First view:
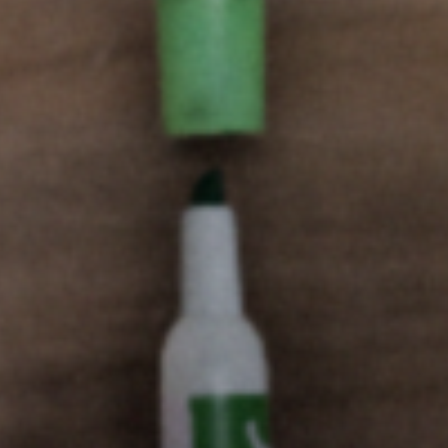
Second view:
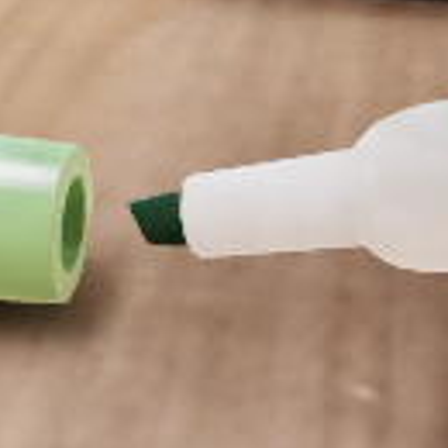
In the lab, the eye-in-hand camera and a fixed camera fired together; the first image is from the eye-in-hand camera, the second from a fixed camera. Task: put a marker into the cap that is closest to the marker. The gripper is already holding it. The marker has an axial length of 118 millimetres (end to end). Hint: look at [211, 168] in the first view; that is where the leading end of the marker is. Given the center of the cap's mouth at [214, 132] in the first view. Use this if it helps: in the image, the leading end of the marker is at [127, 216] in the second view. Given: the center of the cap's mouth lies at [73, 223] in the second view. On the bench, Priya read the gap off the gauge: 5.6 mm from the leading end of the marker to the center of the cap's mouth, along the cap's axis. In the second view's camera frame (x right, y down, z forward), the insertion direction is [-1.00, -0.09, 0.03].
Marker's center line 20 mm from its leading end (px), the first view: [216, 296]
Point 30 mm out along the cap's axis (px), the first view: [221, 321]
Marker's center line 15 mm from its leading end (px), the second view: [276, 198]
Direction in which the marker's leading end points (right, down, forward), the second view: [-0.98, 0.13, 0.14]
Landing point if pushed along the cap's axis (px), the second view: [70, 211]
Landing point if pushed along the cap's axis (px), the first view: [210, 132]
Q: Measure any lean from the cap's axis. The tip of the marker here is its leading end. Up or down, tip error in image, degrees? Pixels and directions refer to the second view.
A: Down 12°
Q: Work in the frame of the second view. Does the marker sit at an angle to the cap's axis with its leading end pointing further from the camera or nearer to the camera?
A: Further
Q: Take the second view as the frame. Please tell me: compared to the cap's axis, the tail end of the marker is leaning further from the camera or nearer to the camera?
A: Nearer
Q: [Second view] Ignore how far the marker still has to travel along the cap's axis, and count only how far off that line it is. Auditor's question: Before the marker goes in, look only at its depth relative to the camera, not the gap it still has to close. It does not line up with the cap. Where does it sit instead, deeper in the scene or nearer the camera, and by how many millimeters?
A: Nearer the camera, 1.6 mm
